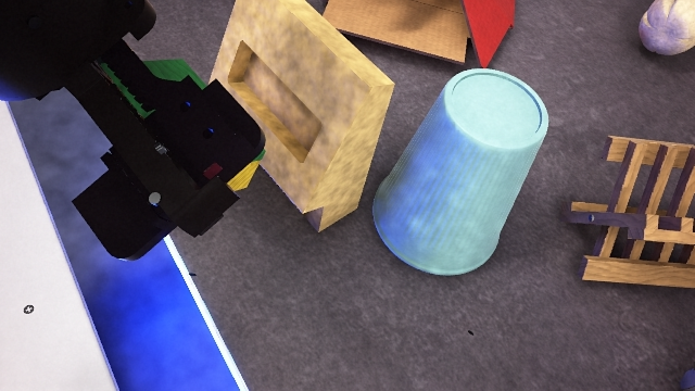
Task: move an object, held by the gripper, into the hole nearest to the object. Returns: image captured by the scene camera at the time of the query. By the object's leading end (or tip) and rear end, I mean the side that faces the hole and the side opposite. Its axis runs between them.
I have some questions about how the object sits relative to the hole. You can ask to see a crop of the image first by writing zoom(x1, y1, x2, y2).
zoom(130, 0, 390, 260)
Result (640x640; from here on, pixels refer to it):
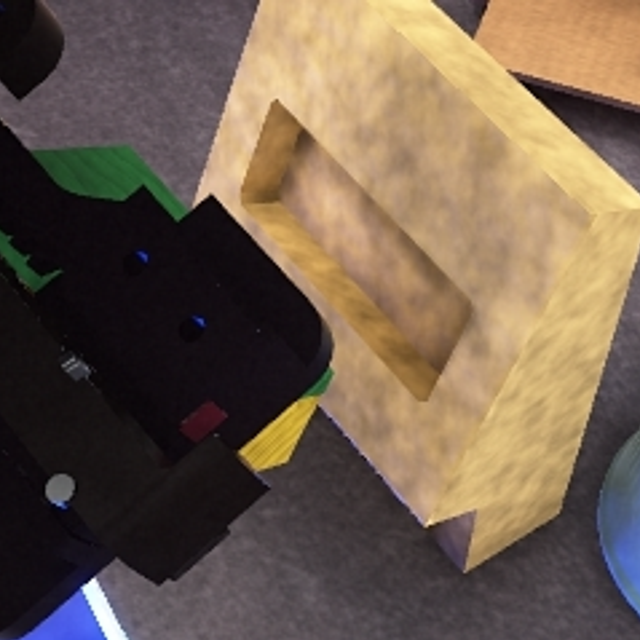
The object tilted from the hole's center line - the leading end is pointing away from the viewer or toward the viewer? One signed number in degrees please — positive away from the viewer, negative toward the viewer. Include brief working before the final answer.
If it were straight, the object would be seen about 55° from end-on
It's seen about 51° from end-on
Its rear end leans 55 - 51 = 4° toward the viewer, so its leading end points away from the viewer
Final answer: 4
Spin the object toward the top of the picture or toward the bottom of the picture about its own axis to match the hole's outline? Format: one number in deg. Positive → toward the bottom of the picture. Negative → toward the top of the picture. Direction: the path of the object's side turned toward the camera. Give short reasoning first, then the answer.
Across its leading end, its midline runs from [112, 191] to [315, 419]
Matched to the hole, that would run from [111, 195] to [317, 415]
So it's rolled about 2° toward the bottom of the picture
Final answer: -2
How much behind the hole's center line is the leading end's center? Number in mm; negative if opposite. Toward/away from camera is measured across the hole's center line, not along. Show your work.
Leading end at [210, 300], hole at [347, 249]
Gap along the axis ≈ 34.0 mm
Pushed straight in, it lands at [334, 281]
Its miss has a component of 18.2 px away from the viewer
Scale that way ≈ 2.93 px/mm
Offset = 18.2 / 2.93 = 6.2 mm
Final answer: 6.2
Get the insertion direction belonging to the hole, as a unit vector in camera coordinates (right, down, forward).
[0.65, -0.22, 0.73]
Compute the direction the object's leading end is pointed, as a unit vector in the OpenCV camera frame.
[0.60, -0.24, 0.77]
